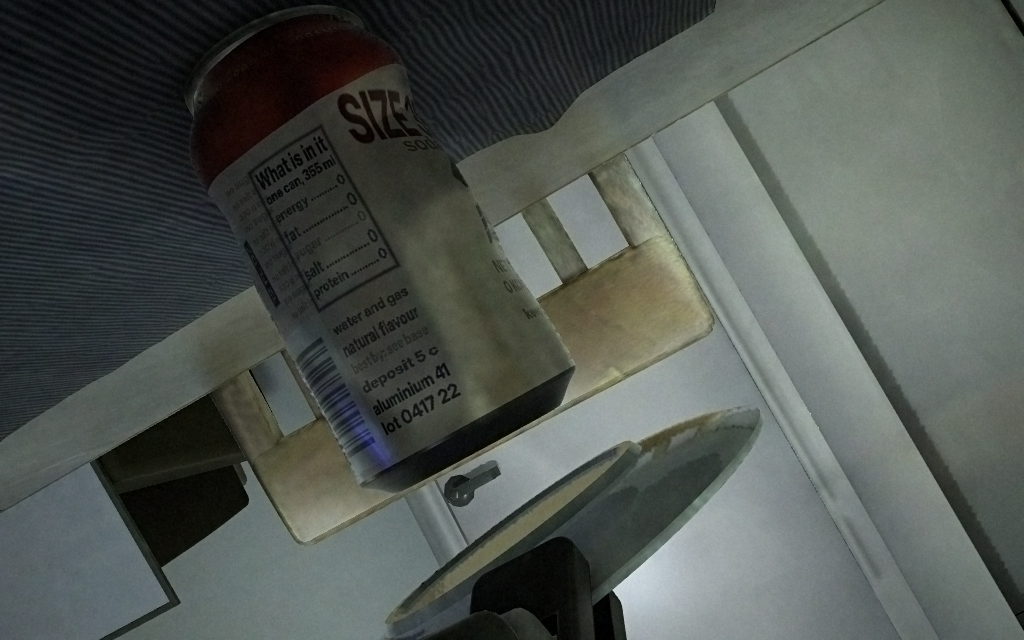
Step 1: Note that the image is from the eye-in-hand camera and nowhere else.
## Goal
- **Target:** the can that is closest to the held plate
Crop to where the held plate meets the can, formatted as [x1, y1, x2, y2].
[220, 180, 680, 640]
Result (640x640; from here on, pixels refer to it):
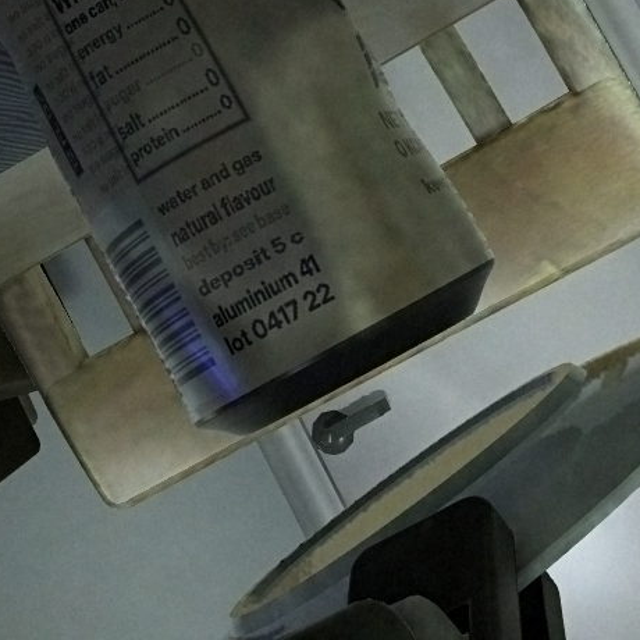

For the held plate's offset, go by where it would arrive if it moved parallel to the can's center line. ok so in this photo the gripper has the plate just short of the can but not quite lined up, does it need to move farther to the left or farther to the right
farther to the right

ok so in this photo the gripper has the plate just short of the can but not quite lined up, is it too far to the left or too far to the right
too far to the left

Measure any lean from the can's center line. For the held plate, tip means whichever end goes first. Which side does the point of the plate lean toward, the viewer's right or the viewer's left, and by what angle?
The viewer's left, 7°

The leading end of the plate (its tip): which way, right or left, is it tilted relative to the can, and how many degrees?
Left, 7°

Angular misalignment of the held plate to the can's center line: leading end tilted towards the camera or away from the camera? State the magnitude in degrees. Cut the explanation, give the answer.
Away, 1°
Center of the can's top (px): (354, 377)
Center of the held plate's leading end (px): (403, 483)
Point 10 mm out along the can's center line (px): (378, 423)
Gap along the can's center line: 21.7 mm
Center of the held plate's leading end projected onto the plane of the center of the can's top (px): (349, 380)
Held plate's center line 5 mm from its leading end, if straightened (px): (415, 508)
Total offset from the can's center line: 6.1 mm
